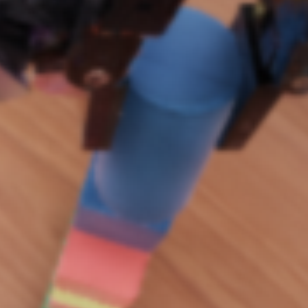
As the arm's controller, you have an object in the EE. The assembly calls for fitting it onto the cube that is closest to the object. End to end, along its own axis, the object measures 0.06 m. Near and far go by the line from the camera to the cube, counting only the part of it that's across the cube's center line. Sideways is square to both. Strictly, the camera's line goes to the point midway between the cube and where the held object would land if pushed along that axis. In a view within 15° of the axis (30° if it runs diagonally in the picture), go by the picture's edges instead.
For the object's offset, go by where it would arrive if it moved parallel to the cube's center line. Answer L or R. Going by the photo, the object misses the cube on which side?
R
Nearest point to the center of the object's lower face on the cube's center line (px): (141,166)
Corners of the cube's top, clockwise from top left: (103,119), (193,148), (170,233), (77,203)
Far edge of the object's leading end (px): (163,140)
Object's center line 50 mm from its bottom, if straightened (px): (180,107)
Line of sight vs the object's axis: 28°
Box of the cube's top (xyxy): [77, 119, 193, 233]
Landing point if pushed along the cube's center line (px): (140,187)
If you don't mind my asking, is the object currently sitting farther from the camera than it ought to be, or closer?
closer
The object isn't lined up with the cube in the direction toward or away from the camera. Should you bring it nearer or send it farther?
Farther
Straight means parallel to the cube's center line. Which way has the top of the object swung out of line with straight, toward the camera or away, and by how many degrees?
Away from the camera, 6°
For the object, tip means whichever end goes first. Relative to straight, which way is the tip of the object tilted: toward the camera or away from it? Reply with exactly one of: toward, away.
toward
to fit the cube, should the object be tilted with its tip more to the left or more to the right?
left
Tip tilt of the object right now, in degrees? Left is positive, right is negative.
-4°
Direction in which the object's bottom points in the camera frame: [0.03, 0.34, 0.94]
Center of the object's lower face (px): (144,178)
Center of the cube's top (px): (136,175)
